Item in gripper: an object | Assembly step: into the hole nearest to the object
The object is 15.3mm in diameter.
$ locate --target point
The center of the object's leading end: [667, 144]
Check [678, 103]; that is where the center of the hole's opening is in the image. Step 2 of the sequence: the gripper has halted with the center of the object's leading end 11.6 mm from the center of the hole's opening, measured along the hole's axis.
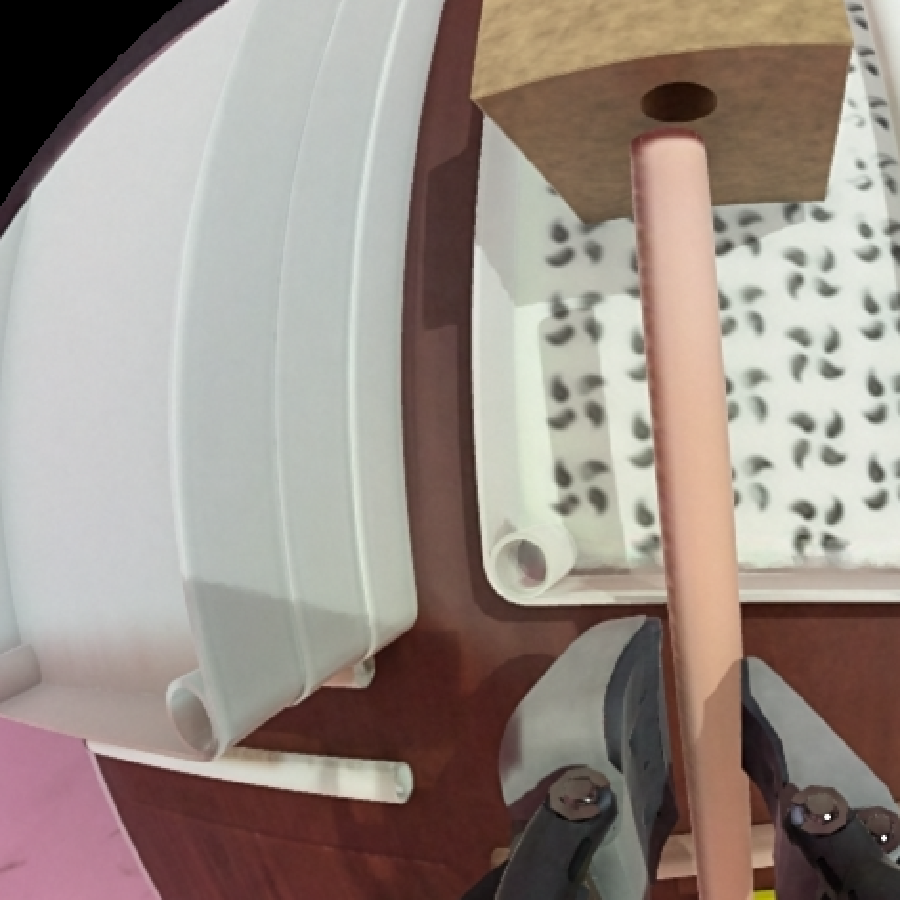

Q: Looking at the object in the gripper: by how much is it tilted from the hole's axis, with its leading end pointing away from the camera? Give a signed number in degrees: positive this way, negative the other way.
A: -5

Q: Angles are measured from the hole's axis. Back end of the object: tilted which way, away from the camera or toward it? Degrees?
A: Away from the camera, 5°

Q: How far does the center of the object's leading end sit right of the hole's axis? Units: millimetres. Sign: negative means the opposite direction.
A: -3

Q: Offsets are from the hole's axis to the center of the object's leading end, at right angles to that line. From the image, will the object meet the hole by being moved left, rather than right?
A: No

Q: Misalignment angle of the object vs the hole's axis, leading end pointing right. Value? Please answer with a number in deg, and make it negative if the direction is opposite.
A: -1

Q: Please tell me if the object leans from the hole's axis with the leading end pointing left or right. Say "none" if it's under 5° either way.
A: none
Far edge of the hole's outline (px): [679, 122]
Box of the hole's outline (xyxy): [639, 81, 717, 122]
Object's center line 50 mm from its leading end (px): [684, 361]
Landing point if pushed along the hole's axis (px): [664, 104]
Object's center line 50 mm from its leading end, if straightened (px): [679, 358]
